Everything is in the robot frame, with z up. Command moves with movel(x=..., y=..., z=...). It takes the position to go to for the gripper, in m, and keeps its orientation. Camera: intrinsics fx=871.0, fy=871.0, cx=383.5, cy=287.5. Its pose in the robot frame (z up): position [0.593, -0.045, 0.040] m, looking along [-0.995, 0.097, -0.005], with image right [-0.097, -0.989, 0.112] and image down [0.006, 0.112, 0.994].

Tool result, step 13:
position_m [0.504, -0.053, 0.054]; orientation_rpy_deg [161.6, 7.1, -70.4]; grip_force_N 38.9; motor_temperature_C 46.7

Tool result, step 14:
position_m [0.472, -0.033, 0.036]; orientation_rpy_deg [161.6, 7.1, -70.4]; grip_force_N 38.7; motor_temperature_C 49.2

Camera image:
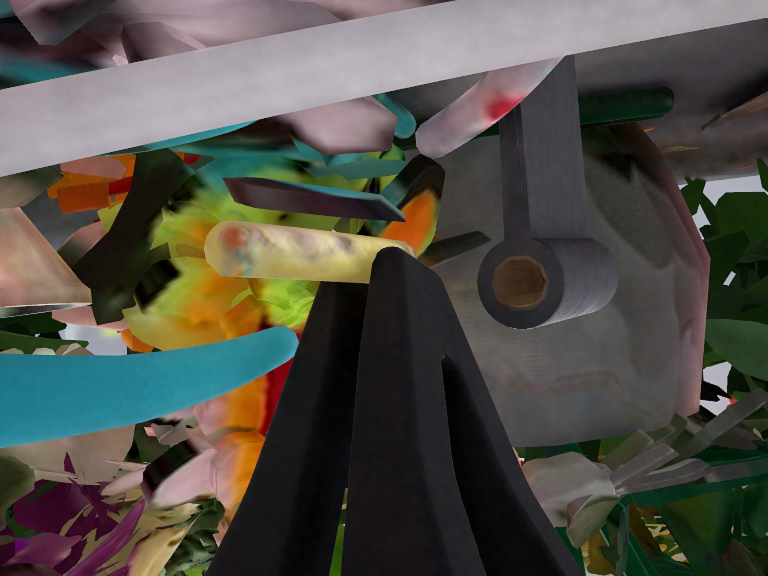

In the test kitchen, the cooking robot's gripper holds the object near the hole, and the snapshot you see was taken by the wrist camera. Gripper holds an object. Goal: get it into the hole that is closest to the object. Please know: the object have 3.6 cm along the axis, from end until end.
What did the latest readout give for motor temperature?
49.2 C
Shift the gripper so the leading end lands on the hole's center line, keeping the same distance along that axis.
movel(x=0.477, y=-0.044, z=0.041)
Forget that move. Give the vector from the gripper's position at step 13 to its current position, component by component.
[-0.032, 0.020, -0.018]
